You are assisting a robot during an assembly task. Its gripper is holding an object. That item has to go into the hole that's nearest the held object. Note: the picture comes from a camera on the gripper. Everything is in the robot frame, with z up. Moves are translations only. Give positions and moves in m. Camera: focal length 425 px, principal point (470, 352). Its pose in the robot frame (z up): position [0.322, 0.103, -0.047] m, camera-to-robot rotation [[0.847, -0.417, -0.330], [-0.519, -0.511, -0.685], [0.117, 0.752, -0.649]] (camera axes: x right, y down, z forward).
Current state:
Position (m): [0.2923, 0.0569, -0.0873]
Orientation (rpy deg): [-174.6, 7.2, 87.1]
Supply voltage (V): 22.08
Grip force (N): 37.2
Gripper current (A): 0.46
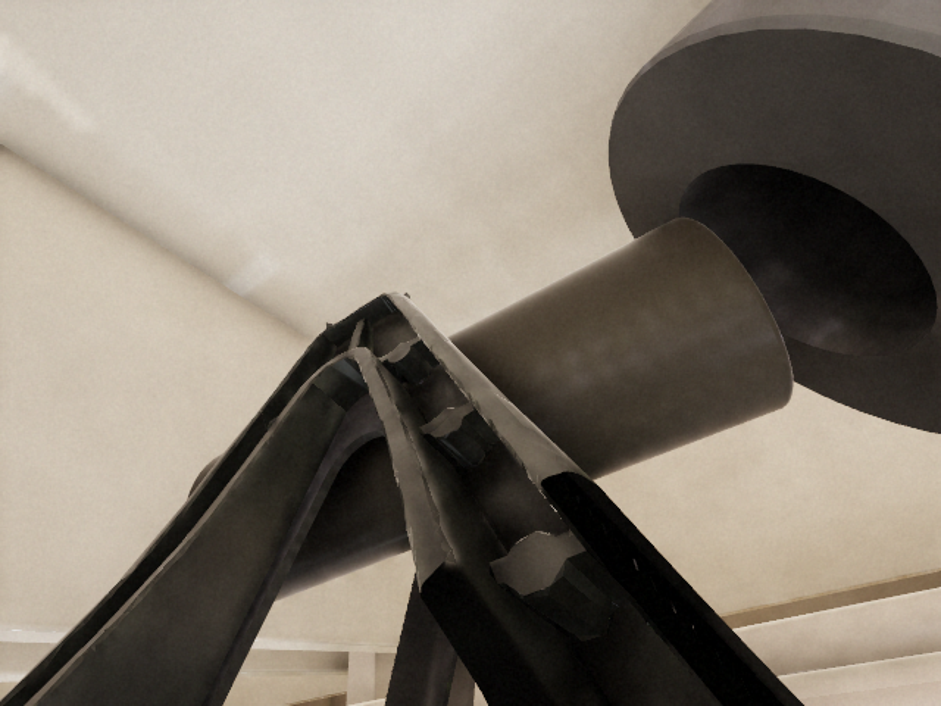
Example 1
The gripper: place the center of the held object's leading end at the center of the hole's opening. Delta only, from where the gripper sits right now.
[0.0064, 0.0022, -0.0009]
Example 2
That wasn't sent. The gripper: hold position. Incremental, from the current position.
[0.0000, 0.0000, 0.0000]
